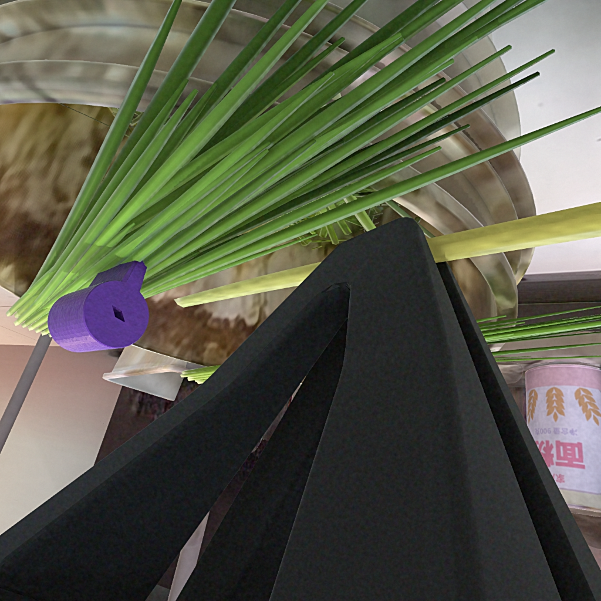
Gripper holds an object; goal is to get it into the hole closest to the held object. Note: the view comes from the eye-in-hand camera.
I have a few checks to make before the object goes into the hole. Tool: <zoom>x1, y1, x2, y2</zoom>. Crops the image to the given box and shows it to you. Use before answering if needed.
<zoom>60, 230, 240, 410</zoom>
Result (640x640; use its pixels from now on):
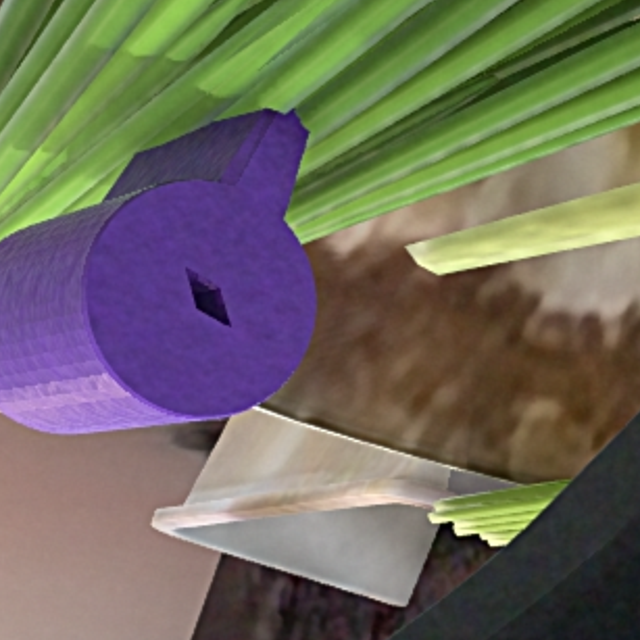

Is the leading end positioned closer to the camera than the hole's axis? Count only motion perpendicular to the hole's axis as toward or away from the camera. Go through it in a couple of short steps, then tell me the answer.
Leading end at (417, 261), hole at (207, 297)
Gap along the axis ≈ 32.4 mm
Pushed straight in, it lands at (237, 298)
Its miss has a component of 28.1 px farther from the camera
Scale that way ≈ 9.19 px/mm
Offset = 28.1 / 9.19 = 3.1 mm
So: No

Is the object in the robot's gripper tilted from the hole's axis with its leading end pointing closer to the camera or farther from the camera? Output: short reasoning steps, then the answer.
If it were straight, the object would be seen about 35° from end-on
It's seen about 23° from end-on
Its tail end leans 35 - 23 = 12° closer to the camera, so its leading end points farther from the camera
So: Farther

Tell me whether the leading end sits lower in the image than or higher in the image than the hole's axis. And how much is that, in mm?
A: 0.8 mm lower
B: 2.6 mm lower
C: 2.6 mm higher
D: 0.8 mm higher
A

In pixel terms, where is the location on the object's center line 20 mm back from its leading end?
(518, 242)

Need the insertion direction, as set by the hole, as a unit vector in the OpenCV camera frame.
[-0.76, 0.13, 0.63]

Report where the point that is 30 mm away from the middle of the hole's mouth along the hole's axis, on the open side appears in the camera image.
(372, 262)

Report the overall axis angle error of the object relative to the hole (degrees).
11
